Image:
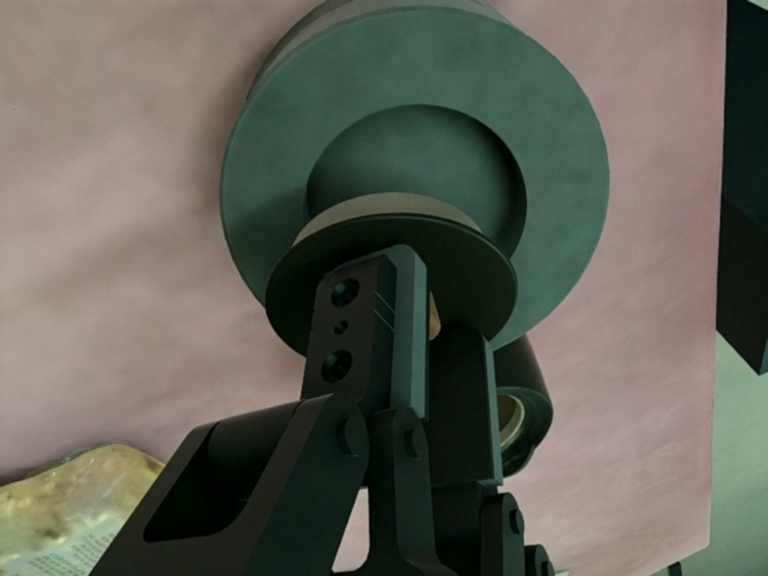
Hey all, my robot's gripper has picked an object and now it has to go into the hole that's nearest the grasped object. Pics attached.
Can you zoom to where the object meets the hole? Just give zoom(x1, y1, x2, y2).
zoom(150, 0, 600, 450)
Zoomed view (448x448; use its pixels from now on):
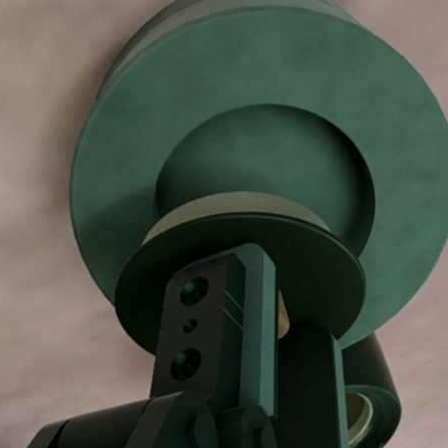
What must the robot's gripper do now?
Tilt the object's rear end 19.3 degrees nearer to the camera, pivoting on its leading end. Shift the object 8.1 mm to the right and 4.6 mm nearer to the camera. Then slide it straight in.
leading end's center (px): [238, 264]
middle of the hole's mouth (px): [263, 216]
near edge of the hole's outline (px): [253, 104]
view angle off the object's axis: 48.1 degrees
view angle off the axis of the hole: 24.6 degrees
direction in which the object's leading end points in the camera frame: [-0.05, -0.77, 0.64]
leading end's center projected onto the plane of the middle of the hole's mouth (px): [236, 234]
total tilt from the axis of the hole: 19.3 degrees
